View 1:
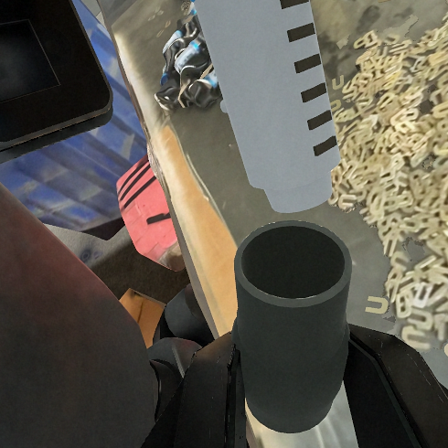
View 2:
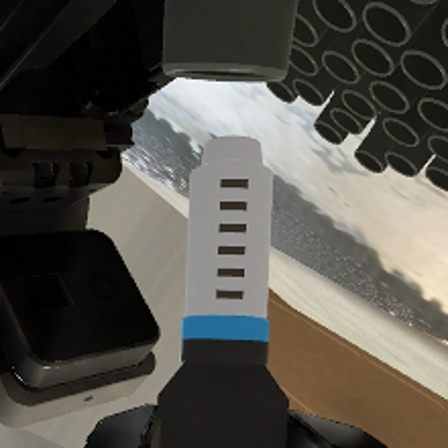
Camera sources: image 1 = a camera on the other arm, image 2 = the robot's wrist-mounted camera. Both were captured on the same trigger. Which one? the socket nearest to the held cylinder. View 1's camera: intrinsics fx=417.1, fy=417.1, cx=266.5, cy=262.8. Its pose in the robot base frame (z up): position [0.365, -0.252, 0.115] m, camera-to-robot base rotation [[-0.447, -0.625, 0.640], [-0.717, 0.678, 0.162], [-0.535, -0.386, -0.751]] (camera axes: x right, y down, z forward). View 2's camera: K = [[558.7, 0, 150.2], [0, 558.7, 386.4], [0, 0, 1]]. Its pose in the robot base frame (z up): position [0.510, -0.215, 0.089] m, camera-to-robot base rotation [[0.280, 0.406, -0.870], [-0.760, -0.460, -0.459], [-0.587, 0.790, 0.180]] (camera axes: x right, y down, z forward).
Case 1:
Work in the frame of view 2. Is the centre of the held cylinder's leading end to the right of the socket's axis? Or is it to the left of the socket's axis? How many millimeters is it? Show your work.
Leading end at (232, 146), socket at (223, 75)
Gap along the axis ≈ 10.9 mm
Pushed straight in, it lands at (239, 76)
Its miss has a component of 16.2 px right
Scale that way ≈ 5.98 px/mm
Offset = 16.2 / 5.98 = 2.7 mm
Answer: 2.7 mm right
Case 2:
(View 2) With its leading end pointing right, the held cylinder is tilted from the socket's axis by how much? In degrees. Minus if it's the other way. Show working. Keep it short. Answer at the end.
Leading end at (232, 146)
50 mm back along its center line: (220, 430)
If it were straight, that would be at (205, 403)
The difference has a component of 15.0 px right
At about 5.14 px/mm, that's 15.0 / 5.14 = 2.9 mm
Its back end leans asin(2.9 / 50) = 3° that way, so its leading end points left
Answer: -3
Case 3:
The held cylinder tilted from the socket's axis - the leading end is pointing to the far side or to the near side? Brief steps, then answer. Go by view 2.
If it were straight, the held cylinder would be seen about 90° from end-on
It's seen about 69° from end-on
Its back end leans 90 - 69 = 21° to the near side, so its leading end points to the far side
Answer: Far side
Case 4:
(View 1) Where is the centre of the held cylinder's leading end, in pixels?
(301, 199)
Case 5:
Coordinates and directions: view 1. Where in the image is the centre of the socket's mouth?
(292, 257)
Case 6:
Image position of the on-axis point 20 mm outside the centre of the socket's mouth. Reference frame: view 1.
(294, 157)
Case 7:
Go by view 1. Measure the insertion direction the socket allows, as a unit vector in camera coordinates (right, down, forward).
[0.04, 0.70, 0.71]
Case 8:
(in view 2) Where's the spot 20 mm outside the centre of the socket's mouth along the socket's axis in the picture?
(212, 200)
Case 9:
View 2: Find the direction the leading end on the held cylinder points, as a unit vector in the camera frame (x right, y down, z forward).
[0.04, -1.00, -0.05]
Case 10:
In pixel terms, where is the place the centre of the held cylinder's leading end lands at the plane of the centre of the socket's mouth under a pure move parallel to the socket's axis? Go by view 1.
(300, 248)
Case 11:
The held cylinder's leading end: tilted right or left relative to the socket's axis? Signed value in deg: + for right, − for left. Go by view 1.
15
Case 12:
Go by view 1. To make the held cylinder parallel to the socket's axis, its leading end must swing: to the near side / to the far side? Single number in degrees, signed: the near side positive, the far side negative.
-16
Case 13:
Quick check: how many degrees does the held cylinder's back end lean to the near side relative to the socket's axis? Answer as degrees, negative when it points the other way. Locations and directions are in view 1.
-16
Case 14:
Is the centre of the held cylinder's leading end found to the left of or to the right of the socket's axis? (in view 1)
Right
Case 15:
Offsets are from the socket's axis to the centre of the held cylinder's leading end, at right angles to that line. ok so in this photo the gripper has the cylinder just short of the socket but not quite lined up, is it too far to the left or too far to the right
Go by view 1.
too far to the right
